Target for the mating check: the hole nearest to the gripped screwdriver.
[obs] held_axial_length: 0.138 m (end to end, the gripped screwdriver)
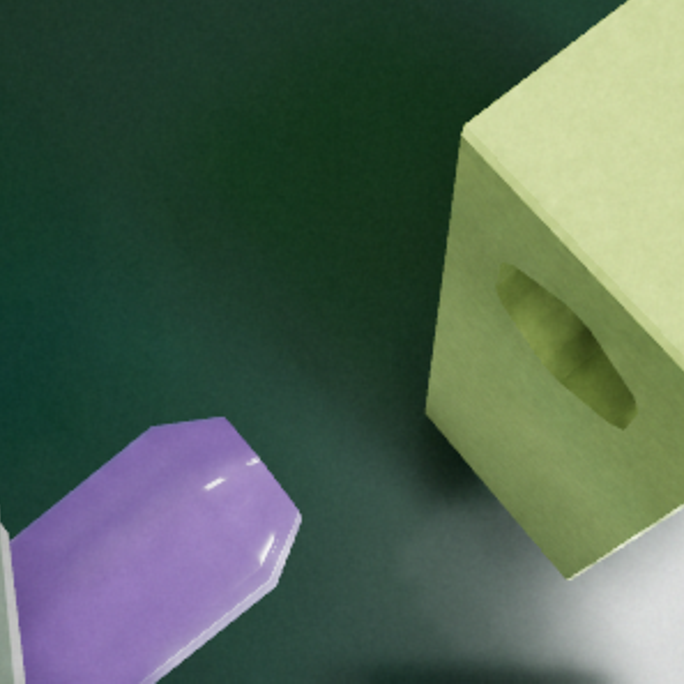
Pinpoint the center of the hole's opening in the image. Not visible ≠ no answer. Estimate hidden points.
(563, 346)
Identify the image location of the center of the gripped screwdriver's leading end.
(262, 467)
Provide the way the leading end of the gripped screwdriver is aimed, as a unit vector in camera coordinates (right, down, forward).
[0.78, -0.61, 0.14]
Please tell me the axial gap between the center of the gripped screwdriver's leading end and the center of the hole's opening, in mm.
26.1
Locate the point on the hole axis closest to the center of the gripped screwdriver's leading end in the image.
(319, 542)
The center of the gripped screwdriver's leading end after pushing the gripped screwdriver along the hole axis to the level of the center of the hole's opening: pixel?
(510, 272)
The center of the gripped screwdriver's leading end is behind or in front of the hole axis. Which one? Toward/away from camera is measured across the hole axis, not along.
In front
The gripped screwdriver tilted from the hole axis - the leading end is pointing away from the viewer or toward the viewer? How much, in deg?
1 deg away
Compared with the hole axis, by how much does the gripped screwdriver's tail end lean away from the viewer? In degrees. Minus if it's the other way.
-1
